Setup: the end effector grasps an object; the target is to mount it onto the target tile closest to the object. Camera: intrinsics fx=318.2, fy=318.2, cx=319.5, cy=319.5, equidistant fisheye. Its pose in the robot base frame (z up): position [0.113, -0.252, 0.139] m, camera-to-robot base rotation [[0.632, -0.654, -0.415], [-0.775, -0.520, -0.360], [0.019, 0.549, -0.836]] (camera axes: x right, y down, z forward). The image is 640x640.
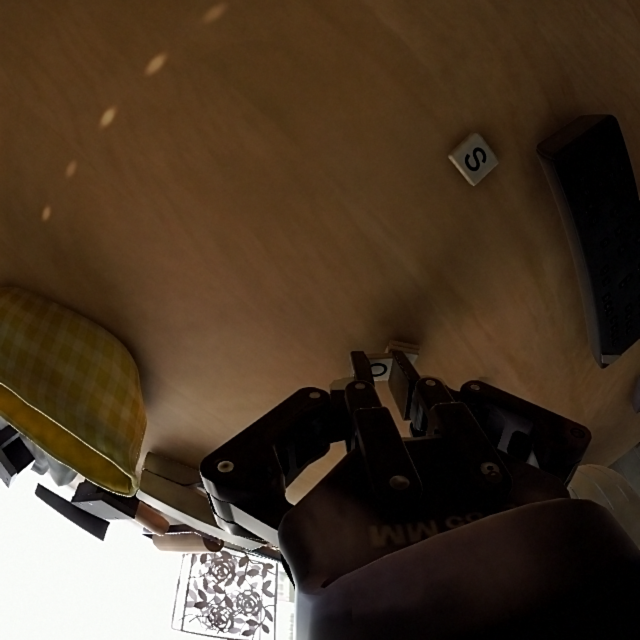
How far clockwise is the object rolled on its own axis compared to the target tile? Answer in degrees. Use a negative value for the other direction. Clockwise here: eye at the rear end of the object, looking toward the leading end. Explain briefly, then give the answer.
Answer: Across its leading end, its midline runs from x=358, y=364 to x=392, y=364
Matched to the target tile, that would run from x=359, y=361 to x=391, y=366
So it's rolled about 14° counterclockwise
Final answer: -14
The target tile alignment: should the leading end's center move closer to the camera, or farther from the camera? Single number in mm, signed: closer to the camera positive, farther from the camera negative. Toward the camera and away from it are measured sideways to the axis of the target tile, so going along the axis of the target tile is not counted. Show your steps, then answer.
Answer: Leading end at x=375, y=364, target tile at x=398, y=364
Gap along the axis ≈ 2.7 mm
Pushed straight on, it lands at x=374, y=361
Its miss has a component of 9.5 px closer to the camera
Scale that way ≈ 1.32 px/mm
Offset = 9.5 / 1.32 = 7.2 mm
Final answer: -7.2
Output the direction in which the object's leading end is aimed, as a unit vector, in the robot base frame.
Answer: [0.08, 0.06, -1.00]
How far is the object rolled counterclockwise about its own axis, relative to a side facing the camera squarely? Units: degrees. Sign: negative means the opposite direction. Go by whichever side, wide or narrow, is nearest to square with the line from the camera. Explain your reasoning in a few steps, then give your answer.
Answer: Across its leading end, its midline runs from x=358, y=364 to x=392, y=364
Square to the camera, that would run from x=358, y=367 to x=392, y=361
So it's rolled about 15° clockwise
Final answer: -15
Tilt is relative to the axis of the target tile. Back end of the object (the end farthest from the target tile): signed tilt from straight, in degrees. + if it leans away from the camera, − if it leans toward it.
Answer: 5°
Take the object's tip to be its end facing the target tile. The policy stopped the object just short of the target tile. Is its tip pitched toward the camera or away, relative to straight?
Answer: Its tip is pitched toward the camera.
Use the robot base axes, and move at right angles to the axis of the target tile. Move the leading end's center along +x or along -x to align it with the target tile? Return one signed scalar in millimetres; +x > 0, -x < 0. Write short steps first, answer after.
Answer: Move right ≈ 12.6 mm, along [0.85, -0.53, 0.00]
Move farther from the camera ≈ 7.2 mm, along [-0.53, -0.85, 0.00]
x: 12.6 × 0.85 + 7.2 × -0.53 = 6.9 mm
Final answer: 6.9
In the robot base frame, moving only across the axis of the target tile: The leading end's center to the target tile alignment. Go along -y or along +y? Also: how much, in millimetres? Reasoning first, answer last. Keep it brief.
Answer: Move right ≈ 12.6 mm, along [0.85, -0.53, 0.00]
Move farther from the camera ≈ 7.2 mm, along [-0.53, -0.85, 0.00]
y: 12.6 × -0.53 + 7.2 × -0.85 = -12.8 mm
Final answer: -y, 12.8 mm
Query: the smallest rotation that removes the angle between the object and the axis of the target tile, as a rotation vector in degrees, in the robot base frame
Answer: [-4, 4, 0]
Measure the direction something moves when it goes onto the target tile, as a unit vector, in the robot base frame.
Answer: [0.00, 0.00, -1.00]
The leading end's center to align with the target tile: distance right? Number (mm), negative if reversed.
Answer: 12.6
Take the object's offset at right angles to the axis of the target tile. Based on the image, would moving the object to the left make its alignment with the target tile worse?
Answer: Yes
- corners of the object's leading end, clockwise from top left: x=360, y=352, x=395, y=351, x=389, y=375, x=356, y=376
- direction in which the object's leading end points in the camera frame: [-0.02, -0.63, 0.78]
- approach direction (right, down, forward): [-0.02, -0.55, 0.84]
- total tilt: 6°
